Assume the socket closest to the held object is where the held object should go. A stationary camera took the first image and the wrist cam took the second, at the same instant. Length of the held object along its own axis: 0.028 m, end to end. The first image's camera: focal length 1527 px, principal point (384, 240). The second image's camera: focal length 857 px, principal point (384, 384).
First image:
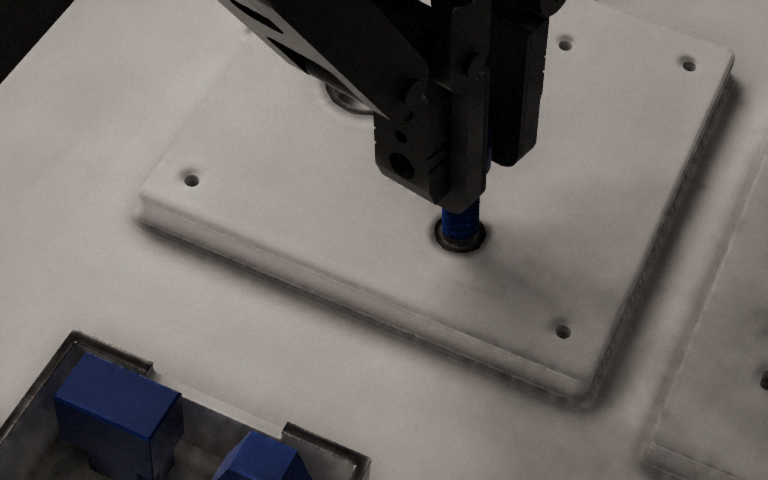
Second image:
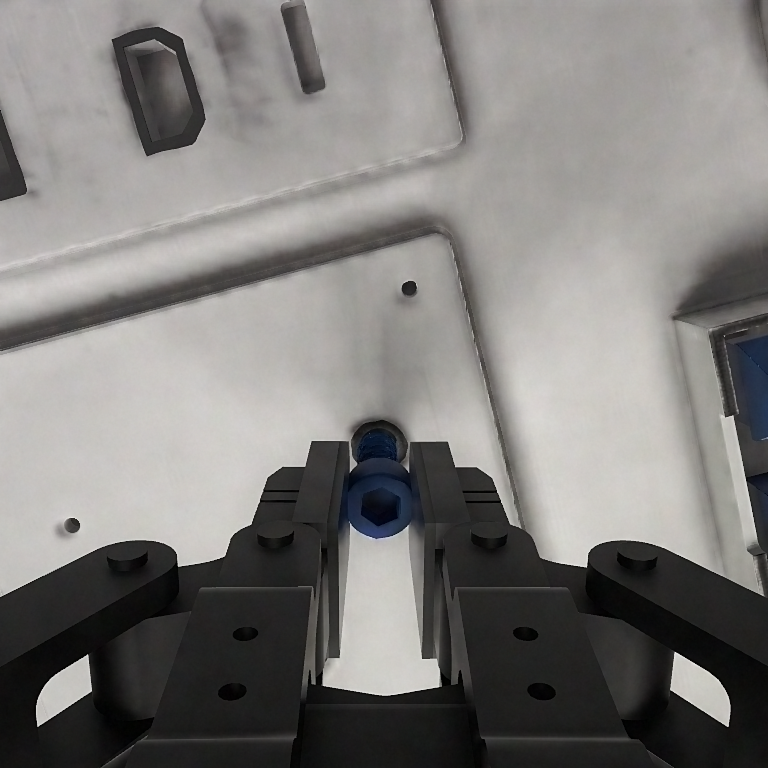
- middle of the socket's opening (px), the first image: (459, 232)
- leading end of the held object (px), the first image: (460, 227)
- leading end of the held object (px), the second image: (377, 449)
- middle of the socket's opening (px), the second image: (378, 447)
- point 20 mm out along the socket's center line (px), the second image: (379, 473)
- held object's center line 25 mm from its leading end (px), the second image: (379, 499)
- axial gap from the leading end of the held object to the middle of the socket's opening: 1.1 mm
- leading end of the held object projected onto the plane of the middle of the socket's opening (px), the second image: (377, 448)
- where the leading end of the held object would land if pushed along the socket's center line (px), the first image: (459, 230)
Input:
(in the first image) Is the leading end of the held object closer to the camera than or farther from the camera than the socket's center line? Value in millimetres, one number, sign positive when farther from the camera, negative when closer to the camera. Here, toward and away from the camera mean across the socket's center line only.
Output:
0.5
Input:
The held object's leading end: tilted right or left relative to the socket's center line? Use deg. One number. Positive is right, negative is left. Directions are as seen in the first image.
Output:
6
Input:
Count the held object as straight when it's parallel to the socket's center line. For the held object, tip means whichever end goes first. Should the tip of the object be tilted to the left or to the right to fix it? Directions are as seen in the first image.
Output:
The tip should be tilted to the left.
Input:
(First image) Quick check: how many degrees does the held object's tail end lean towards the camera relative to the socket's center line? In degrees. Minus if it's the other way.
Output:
-3
